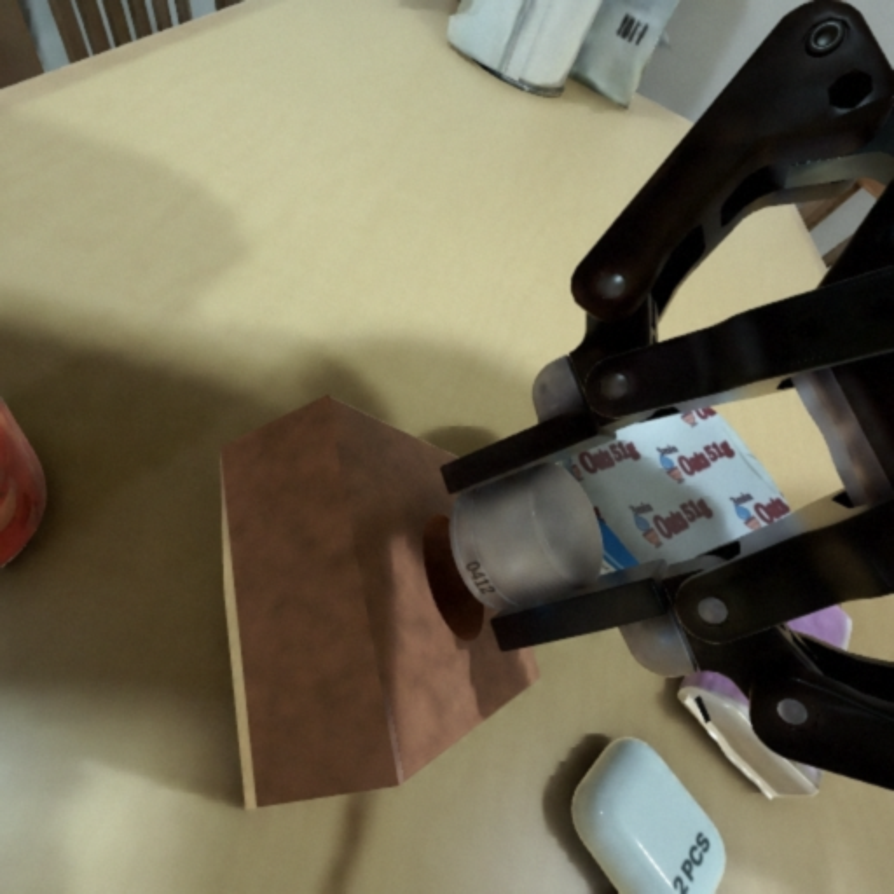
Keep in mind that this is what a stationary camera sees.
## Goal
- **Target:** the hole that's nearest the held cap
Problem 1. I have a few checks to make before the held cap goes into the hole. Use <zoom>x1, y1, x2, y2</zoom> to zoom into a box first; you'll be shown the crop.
<zoom>360, 380, 660, 680</zoom>
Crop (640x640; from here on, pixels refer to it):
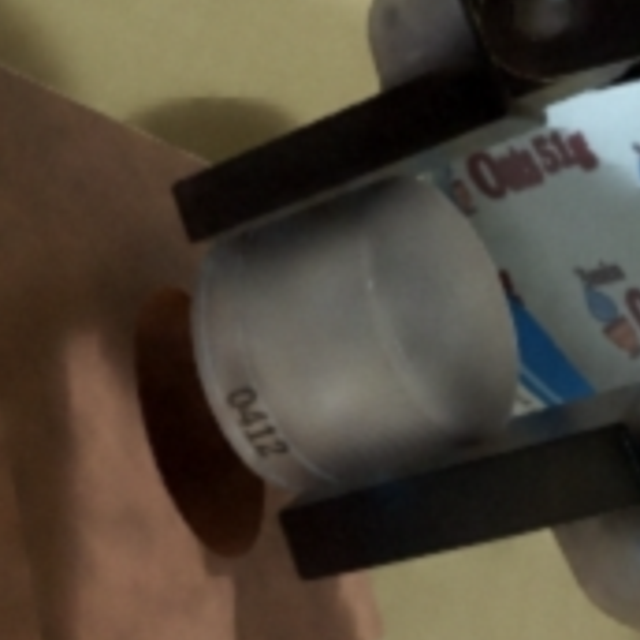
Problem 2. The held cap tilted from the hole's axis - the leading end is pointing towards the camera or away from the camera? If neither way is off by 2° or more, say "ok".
away
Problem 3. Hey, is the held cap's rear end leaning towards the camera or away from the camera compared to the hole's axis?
towards
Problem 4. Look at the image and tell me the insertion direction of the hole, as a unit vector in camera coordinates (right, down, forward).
[-0.87, 0.35, 0.33]
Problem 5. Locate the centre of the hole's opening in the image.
(204, 416)
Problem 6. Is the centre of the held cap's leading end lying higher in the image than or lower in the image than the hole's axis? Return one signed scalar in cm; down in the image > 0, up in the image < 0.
-0.40
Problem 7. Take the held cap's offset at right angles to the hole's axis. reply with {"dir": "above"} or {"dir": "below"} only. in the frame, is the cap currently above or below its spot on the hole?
{"dir": "above"}
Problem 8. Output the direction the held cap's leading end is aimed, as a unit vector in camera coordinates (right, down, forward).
[-0.72, 0.37, 0.58]
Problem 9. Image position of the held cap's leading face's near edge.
(198, 380)
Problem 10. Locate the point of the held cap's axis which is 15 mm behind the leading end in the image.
(386, 322)
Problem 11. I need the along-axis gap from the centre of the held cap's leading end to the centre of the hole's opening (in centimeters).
1.20
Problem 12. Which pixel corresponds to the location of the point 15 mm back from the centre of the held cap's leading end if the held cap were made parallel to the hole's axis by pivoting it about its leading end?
(399, 318)
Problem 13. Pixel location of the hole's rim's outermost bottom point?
(245, 554)
